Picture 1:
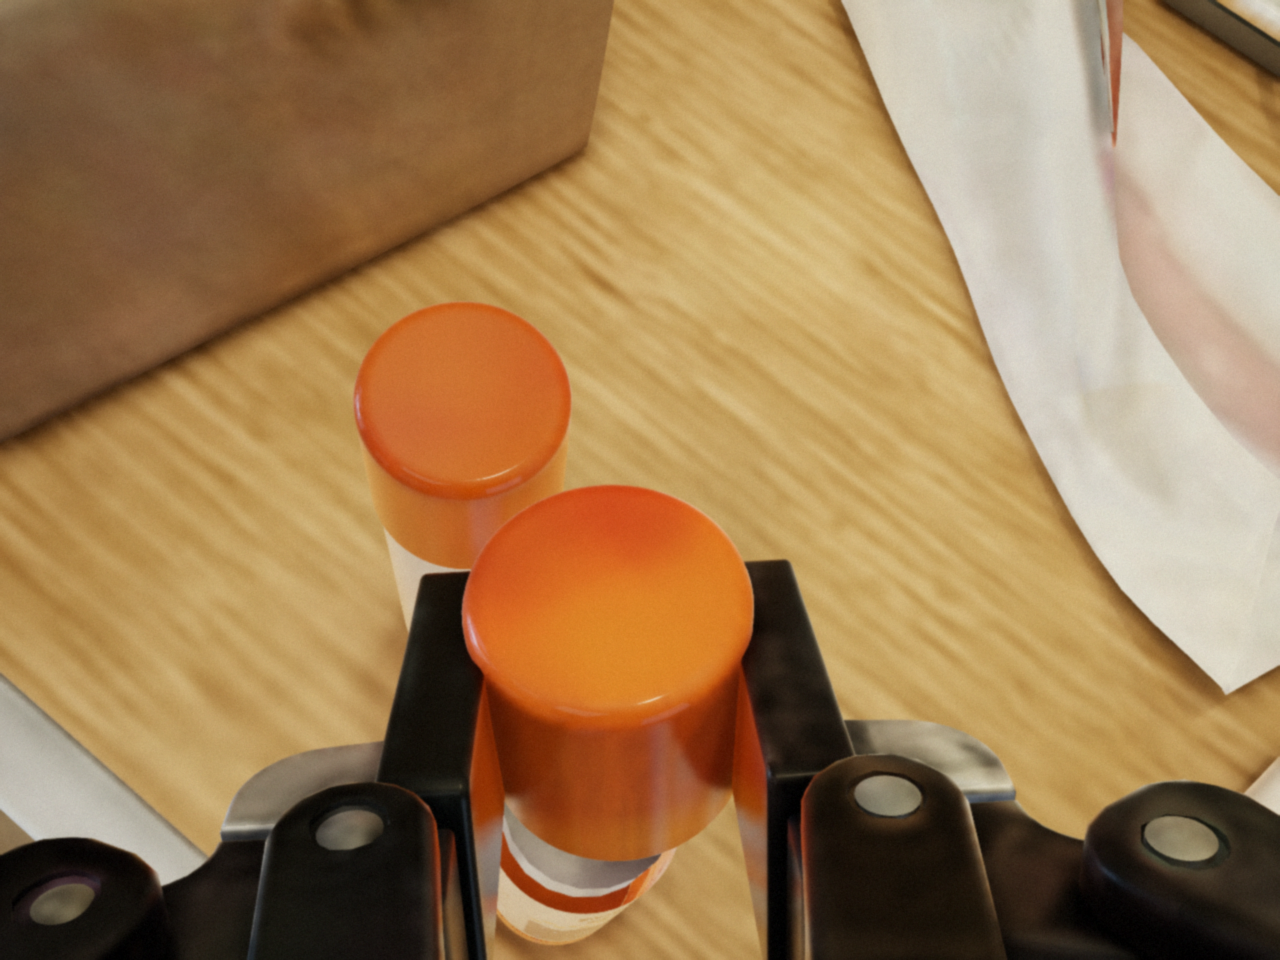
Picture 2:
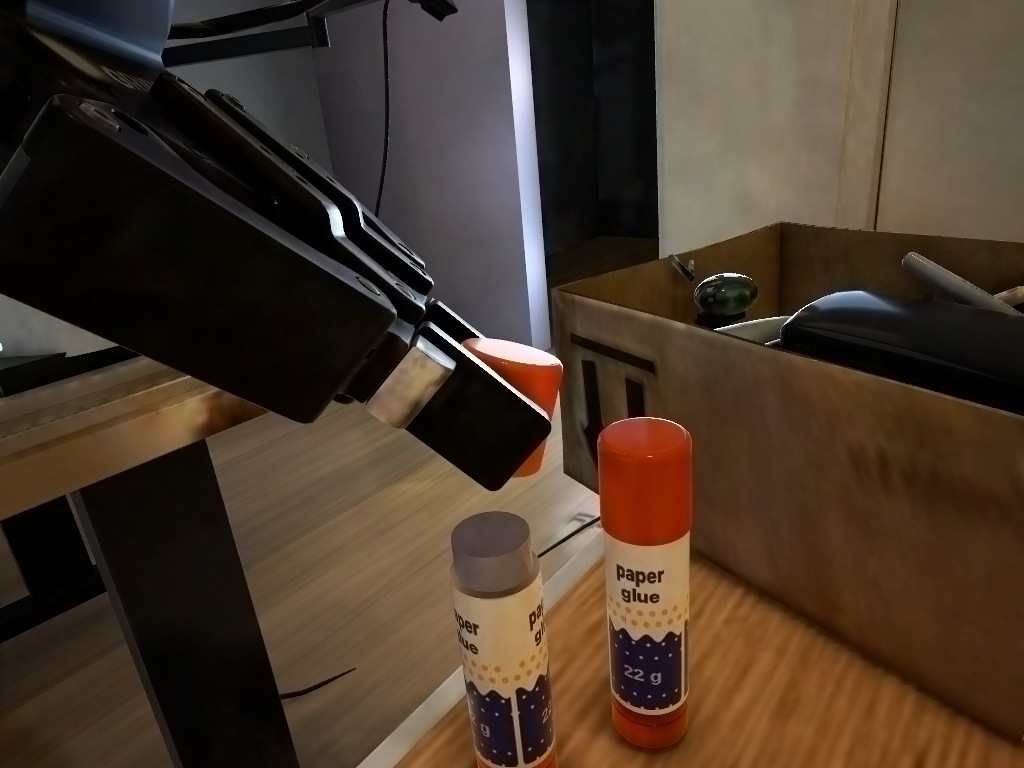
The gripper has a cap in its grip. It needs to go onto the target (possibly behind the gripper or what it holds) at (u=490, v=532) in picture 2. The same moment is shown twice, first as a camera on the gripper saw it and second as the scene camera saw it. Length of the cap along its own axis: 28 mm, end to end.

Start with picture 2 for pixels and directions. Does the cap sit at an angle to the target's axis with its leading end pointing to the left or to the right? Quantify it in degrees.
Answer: Left, 18.0°

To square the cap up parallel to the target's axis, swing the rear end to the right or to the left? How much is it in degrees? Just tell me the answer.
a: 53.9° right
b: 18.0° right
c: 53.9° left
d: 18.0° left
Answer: d

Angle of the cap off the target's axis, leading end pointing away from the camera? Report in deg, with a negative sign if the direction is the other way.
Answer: -5.4

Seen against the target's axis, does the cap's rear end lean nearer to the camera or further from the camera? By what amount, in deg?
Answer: Further, 5.4°

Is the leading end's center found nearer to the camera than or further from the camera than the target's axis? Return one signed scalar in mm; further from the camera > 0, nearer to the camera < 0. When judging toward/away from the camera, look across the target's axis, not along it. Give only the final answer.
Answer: -1.1

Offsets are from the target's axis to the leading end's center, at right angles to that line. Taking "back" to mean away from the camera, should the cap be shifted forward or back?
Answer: back
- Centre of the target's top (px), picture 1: [592, 796]
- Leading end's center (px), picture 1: [617, 741]
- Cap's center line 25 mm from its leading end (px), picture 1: [610, 608]
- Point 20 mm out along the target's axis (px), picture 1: [605, 768]
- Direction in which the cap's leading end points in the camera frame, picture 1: [0.01, 0.63, 0.78]
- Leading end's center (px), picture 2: [489, 456]
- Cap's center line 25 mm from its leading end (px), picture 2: [510, 362]
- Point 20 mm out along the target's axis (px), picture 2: [482, 467]
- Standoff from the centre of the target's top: 23.5 mm
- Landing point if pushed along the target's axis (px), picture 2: [498, 534]
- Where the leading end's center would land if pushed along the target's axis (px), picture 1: [600, 778]

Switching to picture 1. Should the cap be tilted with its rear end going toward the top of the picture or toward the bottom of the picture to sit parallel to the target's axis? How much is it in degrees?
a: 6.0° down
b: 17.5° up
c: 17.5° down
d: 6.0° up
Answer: c
